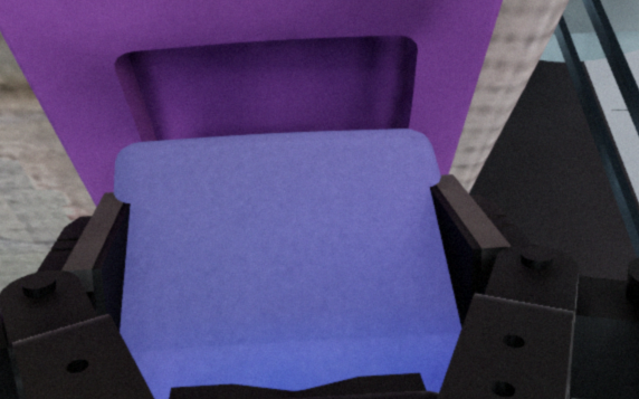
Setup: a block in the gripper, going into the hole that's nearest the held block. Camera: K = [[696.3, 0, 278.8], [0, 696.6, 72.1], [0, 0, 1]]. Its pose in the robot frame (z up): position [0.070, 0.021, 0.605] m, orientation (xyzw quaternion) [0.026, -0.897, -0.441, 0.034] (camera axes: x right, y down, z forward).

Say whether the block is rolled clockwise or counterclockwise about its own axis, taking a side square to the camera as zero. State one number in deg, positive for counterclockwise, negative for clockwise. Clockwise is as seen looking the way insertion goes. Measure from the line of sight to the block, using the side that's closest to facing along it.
-1

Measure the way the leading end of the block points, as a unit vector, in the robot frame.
[0.01, 0.00, -1.00]

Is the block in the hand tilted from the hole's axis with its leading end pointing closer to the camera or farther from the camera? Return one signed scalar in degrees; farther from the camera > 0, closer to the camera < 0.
0

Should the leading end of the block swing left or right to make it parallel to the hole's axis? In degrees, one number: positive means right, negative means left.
+1

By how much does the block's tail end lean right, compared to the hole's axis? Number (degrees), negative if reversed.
+1

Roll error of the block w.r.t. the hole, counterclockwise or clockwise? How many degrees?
2° clockwise

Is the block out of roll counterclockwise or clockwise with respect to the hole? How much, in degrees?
2° clockwise

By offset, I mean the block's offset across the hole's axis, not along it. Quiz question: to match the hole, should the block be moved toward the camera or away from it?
Toward it

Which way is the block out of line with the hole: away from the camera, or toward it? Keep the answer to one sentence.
It is out of line away from the camera.

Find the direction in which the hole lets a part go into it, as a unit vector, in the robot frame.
[0.00, 0.00, -1.00]
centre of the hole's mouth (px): (274, 127)
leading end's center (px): (277, 202)
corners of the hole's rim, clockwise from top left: (107, 49), (427, 31), (397, 184), (162, 197)
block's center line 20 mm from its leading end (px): (281, 277)
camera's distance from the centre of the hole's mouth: 18.8 cm
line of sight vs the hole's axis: 57°
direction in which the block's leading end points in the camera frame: [-0.05, -0.79, 0.61]
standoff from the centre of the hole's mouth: 19.6 mm
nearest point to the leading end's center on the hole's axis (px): (277, 193)
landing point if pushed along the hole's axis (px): (274, 137)
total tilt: 1°
